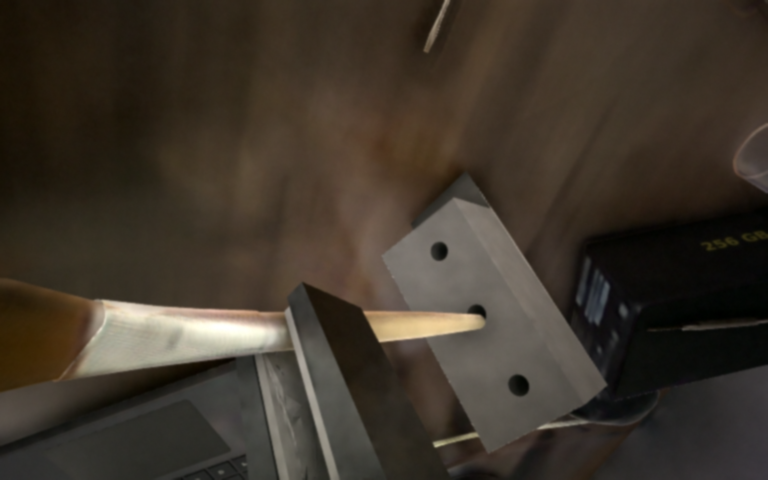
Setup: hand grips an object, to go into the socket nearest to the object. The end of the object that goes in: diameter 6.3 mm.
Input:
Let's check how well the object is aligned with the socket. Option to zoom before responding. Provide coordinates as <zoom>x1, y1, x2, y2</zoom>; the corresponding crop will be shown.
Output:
<zoom>430, 270, 530, 370</zoom>
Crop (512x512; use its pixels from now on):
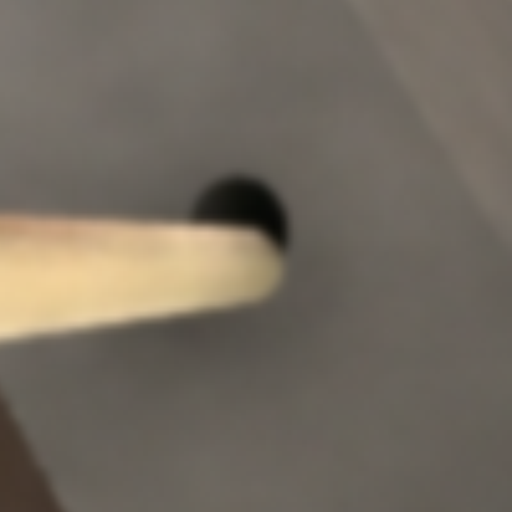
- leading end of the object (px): (256, 264)
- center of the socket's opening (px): (239, 228)
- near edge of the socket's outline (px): (288, 221)
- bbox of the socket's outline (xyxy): [191, 176, 288, 281]
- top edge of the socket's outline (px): (230, 176)
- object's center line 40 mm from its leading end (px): (61, 274)
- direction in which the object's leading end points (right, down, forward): [0.47, 0.12, 0.87]
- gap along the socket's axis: 7 mm
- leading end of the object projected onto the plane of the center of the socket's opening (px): (291, 258)
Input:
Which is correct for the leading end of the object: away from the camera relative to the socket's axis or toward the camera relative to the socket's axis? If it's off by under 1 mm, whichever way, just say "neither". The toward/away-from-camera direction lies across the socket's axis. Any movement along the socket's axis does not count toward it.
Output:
toward
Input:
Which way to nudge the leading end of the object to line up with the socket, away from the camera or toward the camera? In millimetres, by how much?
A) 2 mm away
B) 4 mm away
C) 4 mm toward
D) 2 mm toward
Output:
B
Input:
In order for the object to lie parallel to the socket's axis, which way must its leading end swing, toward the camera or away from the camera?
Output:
toward
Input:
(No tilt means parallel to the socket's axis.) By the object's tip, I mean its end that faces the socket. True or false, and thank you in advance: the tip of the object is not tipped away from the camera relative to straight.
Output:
False
